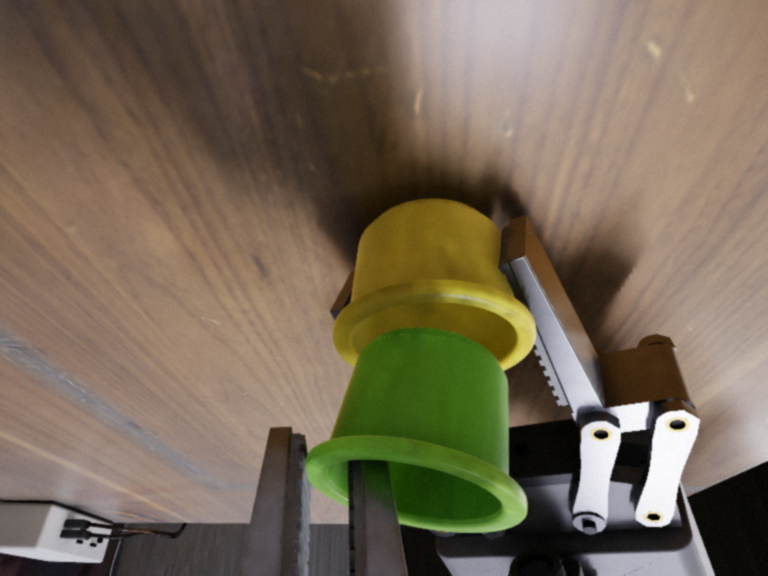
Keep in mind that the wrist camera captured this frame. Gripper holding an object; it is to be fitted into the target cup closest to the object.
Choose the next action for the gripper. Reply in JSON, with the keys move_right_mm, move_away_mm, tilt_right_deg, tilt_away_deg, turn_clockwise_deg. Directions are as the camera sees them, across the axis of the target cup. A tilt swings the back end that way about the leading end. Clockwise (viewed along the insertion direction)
{"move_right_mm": 0.3, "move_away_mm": 0.2, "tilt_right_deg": 10, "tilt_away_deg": 6, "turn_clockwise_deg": 0}
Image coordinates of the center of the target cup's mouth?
[432, 346]
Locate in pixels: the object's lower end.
[432, 366]
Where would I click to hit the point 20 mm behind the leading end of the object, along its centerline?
[420, 437]
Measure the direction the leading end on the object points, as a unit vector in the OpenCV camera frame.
[0.20, -0.77, 0.61]
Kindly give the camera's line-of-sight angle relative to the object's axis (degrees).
59.9 degrees
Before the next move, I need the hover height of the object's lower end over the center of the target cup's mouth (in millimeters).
6.1 mm
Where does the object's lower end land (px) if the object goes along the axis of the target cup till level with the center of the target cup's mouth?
[431, 345]
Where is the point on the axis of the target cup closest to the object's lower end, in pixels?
[433, 366]
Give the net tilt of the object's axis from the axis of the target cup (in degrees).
12.0 degrees
